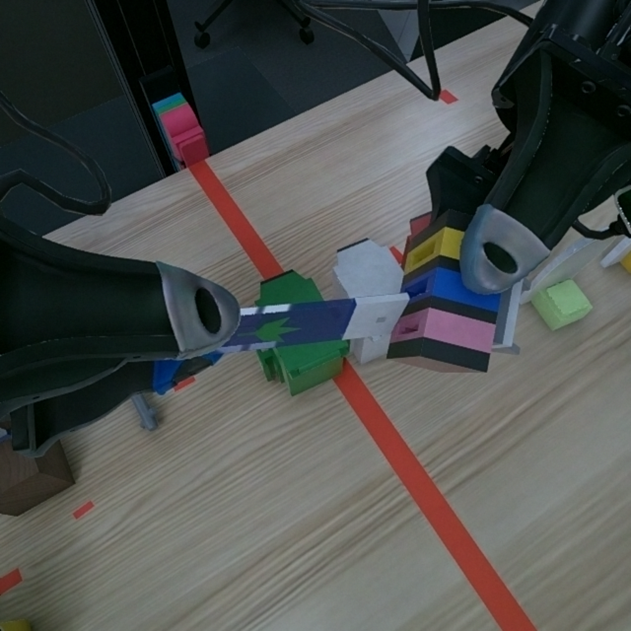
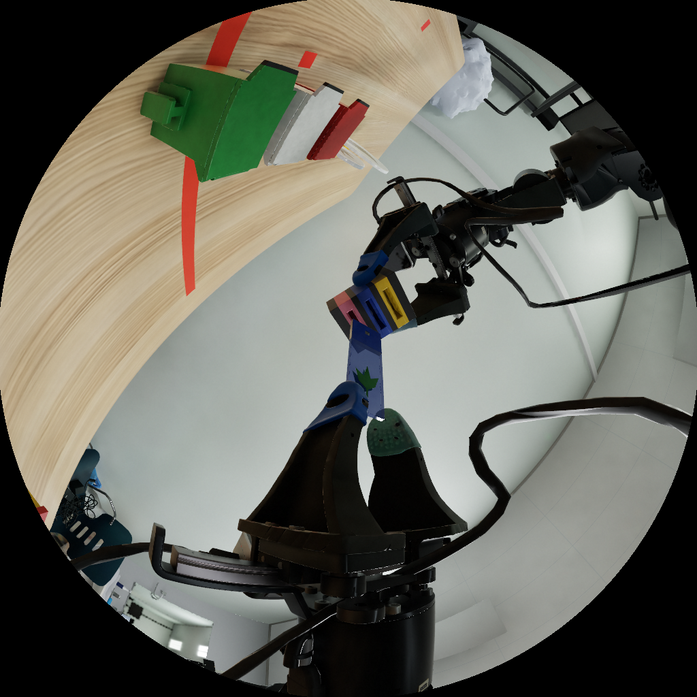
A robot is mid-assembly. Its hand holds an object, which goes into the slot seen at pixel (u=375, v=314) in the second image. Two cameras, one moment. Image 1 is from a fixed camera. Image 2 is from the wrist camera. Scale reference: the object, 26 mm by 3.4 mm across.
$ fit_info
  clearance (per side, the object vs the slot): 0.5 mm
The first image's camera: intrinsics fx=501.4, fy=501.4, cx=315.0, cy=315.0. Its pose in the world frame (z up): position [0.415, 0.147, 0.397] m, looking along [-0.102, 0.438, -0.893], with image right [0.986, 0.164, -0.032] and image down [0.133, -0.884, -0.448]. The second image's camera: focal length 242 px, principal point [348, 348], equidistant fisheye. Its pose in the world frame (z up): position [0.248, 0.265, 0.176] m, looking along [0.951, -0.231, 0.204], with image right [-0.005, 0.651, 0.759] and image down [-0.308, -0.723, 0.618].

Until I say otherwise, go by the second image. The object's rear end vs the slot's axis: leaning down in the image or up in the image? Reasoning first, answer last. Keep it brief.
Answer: Leading end at [366, 327]
50 mm back along its center line: [365, 377]
If it were straight, that would be at [387, 359]
The difference has a component of 19.0 px down in the image
At about 1.41 px/mm, that's 19.0 / 1.41 = 13.5 mm
Its rear end leans asin(13.5 / 50) = 16° that way, so its leading end points up in the image
Final answer: Down
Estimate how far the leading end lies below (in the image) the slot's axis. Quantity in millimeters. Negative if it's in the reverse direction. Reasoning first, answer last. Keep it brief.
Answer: Leading end at [366, 327], slot at [375, 314]
Gap along the axis ≈ 5.5 mm
Pushed straight in, it lands at [364, 325]
Its miss has a component of 10.1 px down in the image
Scale that way ≈ 1.19 px/mm
Offset = 10.1 / 1.19 = 8.5 mm
Final answer: 8.5
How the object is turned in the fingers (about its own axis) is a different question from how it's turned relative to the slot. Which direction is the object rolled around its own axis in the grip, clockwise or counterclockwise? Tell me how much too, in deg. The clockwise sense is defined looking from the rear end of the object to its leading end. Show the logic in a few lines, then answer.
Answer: Across its leading end, its midline runs from [351, 319] to [379, 335]
Square in the fingers, that would run from [354, 317] to [376, 337]
So it's rolled about 14° counterclockwise
Final answer: 14 degrees counterclockwise
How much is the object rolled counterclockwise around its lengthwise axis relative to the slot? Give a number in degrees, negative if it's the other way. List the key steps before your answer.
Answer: Across its leading end, its midline runs from [351, 319] to [379, 335]
Matched to the slot, that would run from [358, 315] to [373, 339]
So it's rolled about 28° counterclockwise
Final answer: 28
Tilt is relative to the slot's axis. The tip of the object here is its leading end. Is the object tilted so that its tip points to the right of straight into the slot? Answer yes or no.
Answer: yes
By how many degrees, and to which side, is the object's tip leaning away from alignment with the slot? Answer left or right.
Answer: 14 degrees, right
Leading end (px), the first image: [398, 314]
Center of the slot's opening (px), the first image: [414, 290]
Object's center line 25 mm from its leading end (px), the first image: [340, 320]
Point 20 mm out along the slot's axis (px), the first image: [369, 278]
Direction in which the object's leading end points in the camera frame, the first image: [0.96, -0.10, 0.27]
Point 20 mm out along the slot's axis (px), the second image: [383, 323]
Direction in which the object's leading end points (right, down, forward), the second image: [0.06, -0.68, 0.73]
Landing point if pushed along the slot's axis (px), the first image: [411, 317]
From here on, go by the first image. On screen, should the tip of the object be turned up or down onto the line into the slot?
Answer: down
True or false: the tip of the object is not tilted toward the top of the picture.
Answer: False
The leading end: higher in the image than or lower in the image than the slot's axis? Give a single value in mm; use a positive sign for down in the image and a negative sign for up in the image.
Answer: 11.2
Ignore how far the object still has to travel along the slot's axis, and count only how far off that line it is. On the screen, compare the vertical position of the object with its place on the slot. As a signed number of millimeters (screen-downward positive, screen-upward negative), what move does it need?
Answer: -11.2 mm
